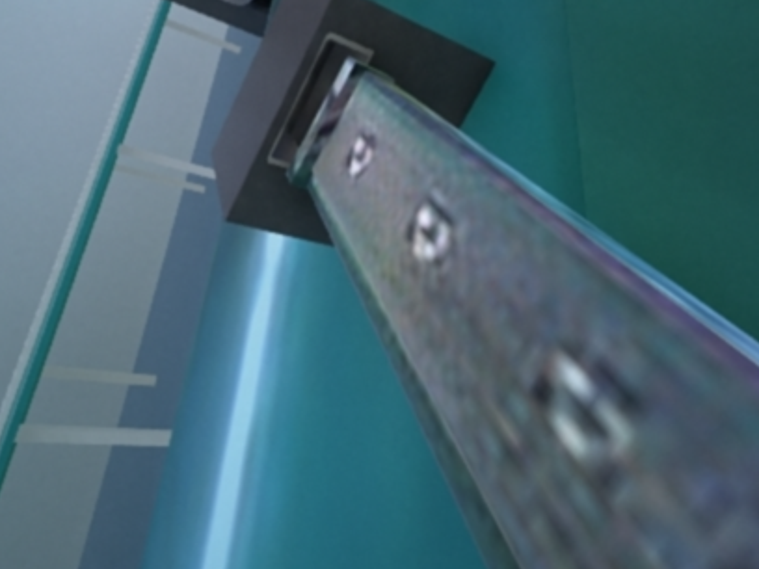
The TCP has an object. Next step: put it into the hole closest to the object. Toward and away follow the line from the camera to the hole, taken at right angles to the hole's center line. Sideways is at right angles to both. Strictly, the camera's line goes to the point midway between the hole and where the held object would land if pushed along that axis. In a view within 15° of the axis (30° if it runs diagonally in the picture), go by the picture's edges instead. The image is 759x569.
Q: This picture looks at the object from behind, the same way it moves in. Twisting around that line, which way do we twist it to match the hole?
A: Counterclockwise.
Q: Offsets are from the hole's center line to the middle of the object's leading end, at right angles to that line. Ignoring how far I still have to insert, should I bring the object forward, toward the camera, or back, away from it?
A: I should bring it forward.
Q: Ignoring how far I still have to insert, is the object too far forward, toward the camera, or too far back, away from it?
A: It's too far back.
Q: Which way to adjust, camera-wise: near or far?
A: Near.
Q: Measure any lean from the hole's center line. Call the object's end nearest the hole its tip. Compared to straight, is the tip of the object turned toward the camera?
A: No
